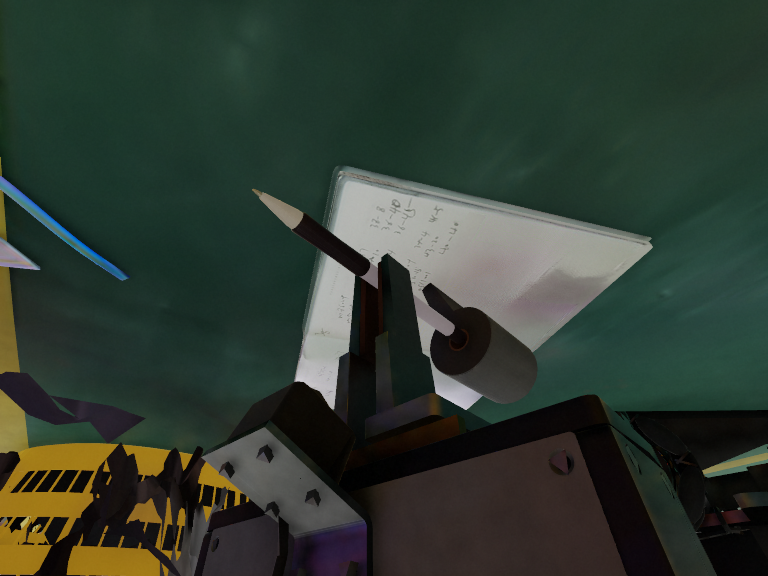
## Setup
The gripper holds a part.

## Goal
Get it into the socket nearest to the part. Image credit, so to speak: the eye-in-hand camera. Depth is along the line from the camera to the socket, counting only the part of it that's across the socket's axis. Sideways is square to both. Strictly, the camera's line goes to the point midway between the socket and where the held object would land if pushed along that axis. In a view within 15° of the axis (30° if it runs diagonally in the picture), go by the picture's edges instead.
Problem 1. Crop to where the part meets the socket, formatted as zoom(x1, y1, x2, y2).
zoom(400, 300, 500, 400)
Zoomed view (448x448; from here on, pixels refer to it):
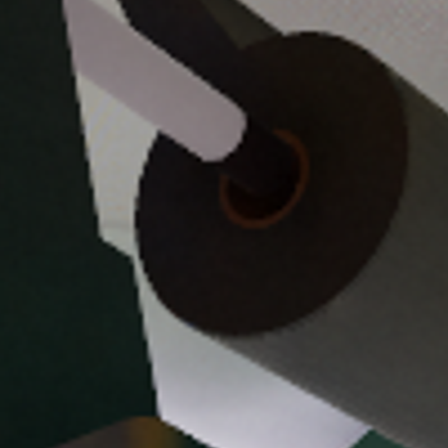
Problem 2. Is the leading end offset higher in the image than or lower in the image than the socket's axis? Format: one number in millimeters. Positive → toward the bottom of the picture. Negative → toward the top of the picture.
-1.5
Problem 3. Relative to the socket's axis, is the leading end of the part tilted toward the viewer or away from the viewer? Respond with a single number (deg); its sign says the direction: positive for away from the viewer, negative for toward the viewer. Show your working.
Leading end at (270, 168)
30 mm back along its center line: (132, 70)
If it were straight, that would be at (126, 71)
The difference has a component of 3.5 px toward the viewer
At about 5.68 px/mm, that's 3.5 / 5.68 = 0.6 mm
Its back end leans asin(0.6 / 30) = 1° that way, so its leading end points away from the viewer
Answer: +1
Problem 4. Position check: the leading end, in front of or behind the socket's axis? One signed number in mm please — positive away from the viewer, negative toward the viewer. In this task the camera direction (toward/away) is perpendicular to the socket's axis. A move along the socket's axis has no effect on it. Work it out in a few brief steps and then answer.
Leading end at (270, 168), socket at (263, 178)
Gap along the axis ≈ 0.2 mm
Pushed straight in, it lands at (270, 169)
Its miss has a component of 1.5 px toward the viewer
Scale that way ≈ 5.89 px/mm
Offset = 1.5 / 5.89 = 0.3 mm
Answer: -0.3
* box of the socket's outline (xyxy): [226, 137, 301, 219]
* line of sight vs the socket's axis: 42°
